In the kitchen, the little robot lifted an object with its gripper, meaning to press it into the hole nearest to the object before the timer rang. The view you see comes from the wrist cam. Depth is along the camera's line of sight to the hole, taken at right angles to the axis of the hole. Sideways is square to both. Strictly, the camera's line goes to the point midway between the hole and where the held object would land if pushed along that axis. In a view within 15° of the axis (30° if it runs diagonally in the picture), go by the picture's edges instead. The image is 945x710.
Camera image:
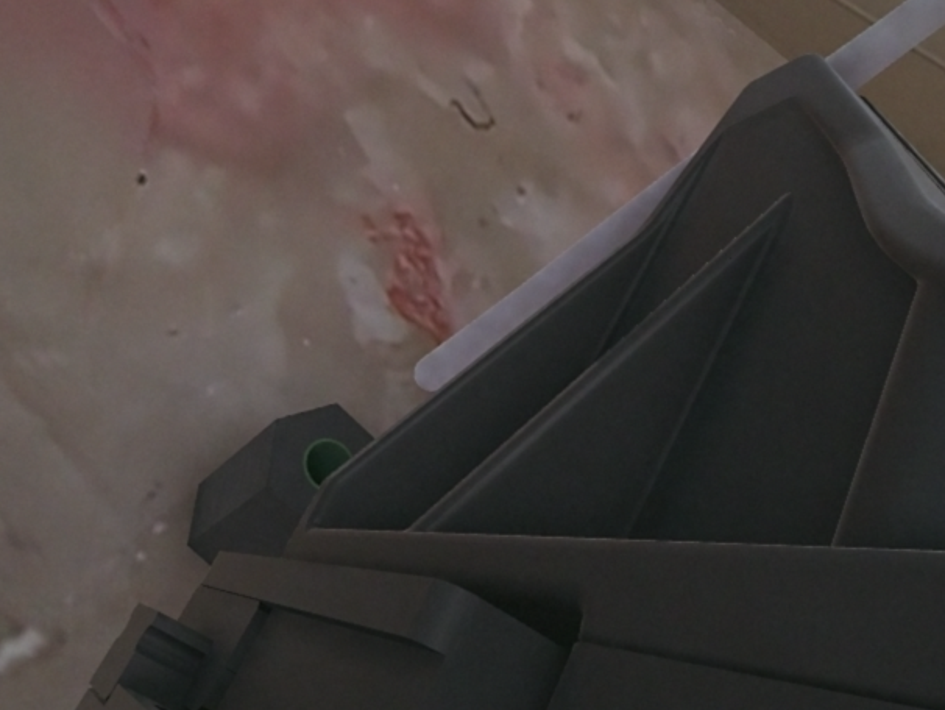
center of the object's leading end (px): (422, 380)
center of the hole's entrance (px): (329, 465)
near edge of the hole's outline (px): (311, 479)
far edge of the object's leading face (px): (432, 373)
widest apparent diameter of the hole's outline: 51 px
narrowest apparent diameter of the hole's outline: 44 px
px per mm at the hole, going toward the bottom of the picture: 4.8
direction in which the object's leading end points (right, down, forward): [-0.59, 0.44, 0.68]
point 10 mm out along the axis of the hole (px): (352, 449)
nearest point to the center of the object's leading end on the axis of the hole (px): (433, 392)
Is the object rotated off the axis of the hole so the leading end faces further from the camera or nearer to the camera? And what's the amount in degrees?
1.1 degrees nearer
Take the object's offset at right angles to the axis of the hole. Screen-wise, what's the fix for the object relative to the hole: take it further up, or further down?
Take it further down on the screen.
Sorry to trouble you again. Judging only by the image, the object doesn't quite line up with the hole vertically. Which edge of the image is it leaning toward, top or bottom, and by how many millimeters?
Top, 2.9 mm
